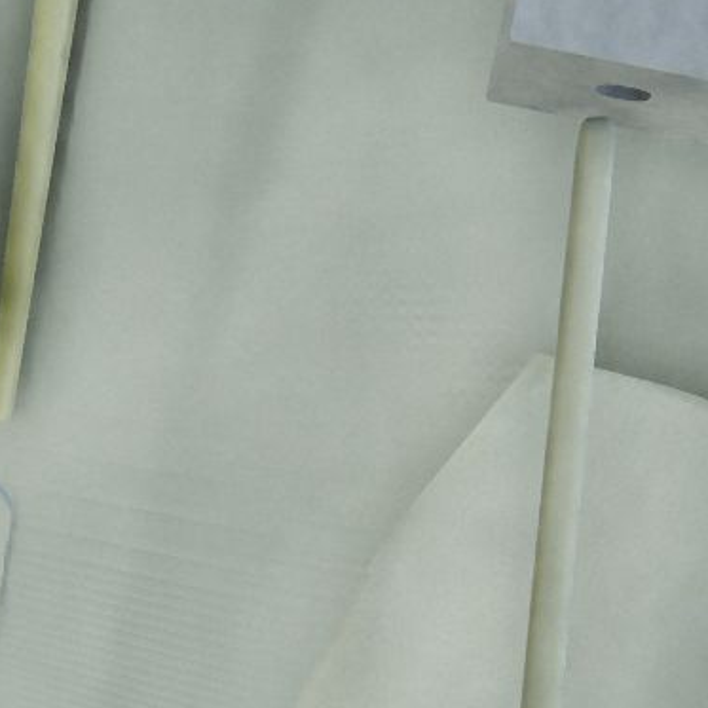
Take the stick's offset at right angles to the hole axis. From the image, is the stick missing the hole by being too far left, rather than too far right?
Yes
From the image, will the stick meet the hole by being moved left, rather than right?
No
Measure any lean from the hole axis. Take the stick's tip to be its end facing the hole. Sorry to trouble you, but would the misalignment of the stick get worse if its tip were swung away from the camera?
No
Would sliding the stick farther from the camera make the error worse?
Yes
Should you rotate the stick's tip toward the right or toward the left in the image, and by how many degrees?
Toward the right, 9°
